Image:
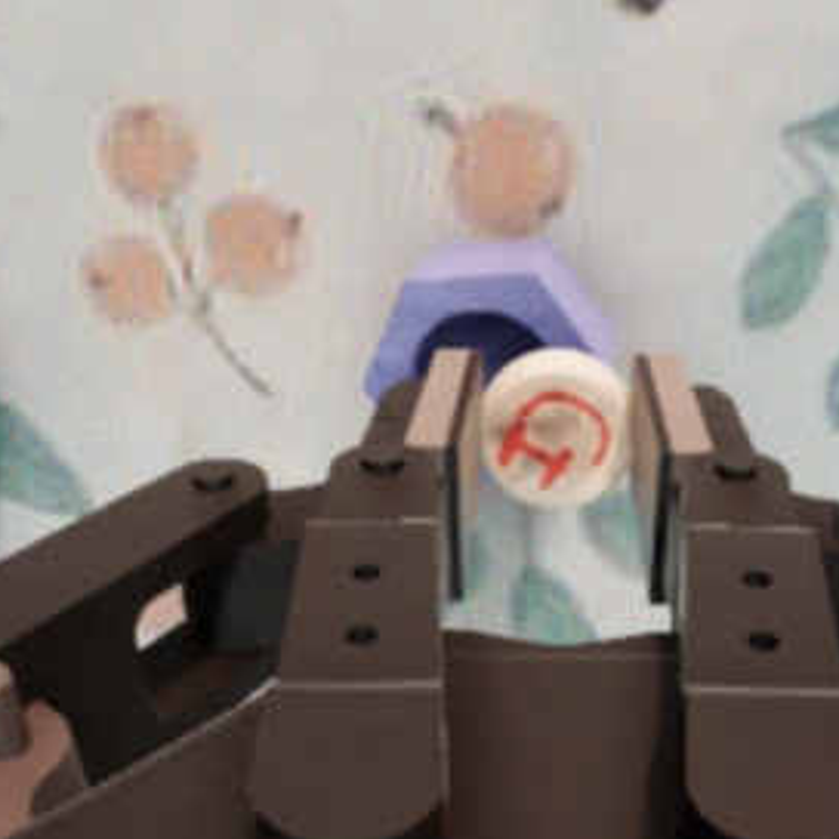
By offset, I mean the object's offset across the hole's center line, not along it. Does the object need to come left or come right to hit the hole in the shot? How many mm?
Left, 13.1 mm
